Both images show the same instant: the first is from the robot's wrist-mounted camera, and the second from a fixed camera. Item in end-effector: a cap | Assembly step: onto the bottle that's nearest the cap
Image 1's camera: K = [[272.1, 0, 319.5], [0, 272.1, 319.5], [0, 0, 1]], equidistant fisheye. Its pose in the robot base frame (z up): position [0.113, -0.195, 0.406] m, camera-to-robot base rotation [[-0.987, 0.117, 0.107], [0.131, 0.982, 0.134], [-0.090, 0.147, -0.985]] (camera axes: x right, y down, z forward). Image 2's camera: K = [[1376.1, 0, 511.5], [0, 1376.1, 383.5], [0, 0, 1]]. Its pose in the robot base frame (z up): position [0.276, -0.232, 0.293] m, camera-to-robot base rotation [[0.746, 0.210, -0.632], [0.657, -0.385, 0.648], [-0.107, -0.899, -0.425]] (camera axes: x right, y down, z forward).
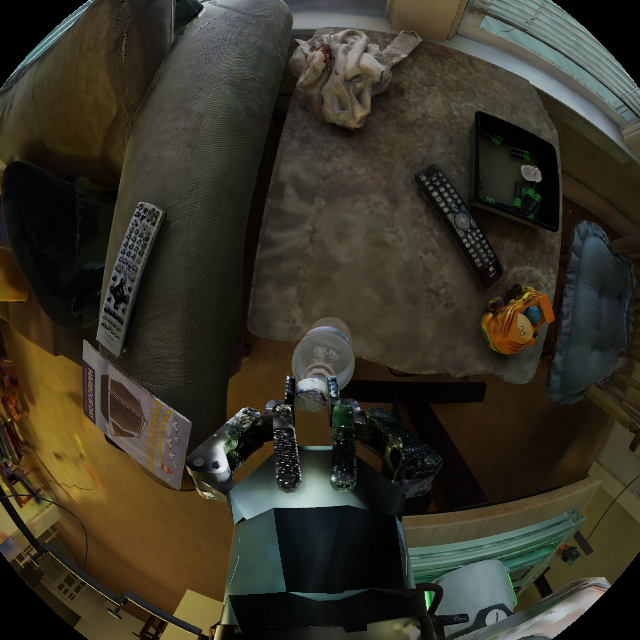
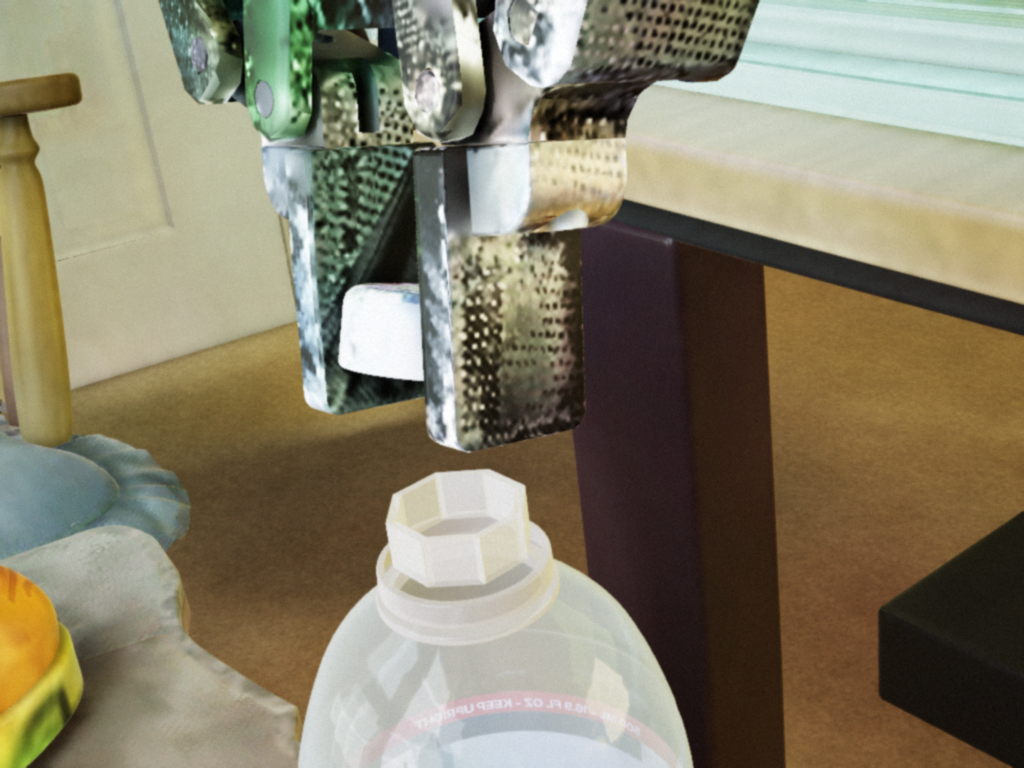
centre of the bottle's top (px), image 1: x=318, y=382
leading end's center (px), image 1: x=311, y=391
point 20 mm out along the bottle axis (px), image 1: x=315, y=391
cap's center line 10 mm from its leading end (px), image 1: x=311, y=400
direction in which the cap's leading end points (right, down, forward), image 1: [-0.04, -0.47, 0.88]
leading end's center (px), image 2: x=436, y=369
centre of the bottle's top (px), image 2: x=456, y=504
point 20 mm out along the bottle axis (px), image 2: x=438, y=382
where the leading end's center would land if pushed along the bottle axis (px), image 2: x=457, y=515
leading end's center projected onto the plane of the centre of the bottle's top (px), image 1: x=314, y=380
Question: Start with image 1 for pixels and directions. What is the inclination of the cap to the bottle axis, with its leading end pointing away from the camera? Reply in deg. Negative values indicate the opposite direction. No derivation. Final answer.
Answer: -17.1
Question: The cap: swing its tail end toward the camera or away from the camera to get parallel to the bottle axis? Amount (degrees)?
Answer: 17.1° toward
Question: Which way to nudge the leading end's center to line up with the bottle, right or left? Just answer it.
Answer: right
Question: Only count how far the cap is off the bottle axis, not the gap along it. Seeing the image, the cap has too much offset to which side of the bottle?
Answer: The left
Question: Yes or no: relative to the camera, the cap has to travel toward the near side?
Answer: No
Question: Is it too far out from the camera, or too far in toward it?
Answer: Too far in toward the camera, 1.2 mm.
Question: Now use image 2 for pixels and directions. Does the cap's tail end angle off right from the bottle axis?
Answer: yes
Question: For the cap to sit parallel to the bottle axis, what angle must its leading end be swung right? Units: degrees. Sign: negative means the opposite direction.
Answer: 11.7
